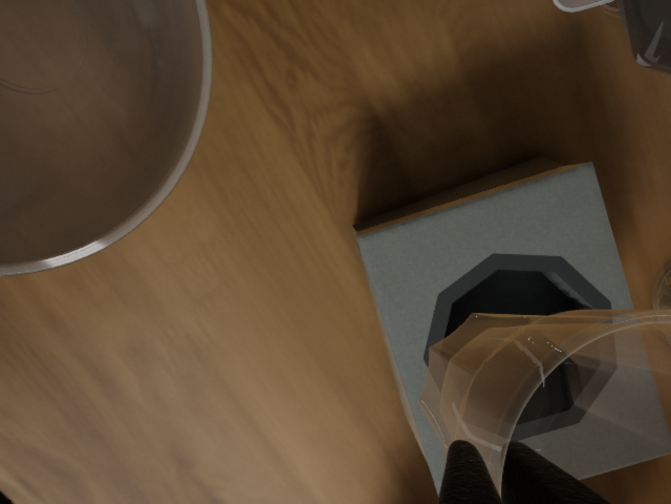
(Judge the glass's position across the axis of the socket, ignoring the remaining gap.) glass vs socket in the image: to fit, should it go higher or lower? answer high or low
high
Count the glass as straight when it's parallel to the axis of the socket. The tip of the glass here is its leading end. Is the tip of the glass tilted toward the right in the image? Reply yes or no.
no
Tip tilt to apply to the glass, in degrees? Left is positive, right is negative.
-5°
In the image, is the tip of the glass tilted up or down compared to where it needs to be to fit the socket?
down
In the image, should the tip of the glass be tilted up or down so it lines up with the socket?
up
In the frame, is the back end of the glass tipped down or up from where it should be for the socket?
up
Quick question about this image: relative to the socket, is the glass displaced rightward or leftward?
It's displaced leftward.
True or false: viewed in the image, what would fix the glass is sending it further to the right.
True
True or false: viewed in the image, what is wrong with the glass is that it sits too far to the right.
False
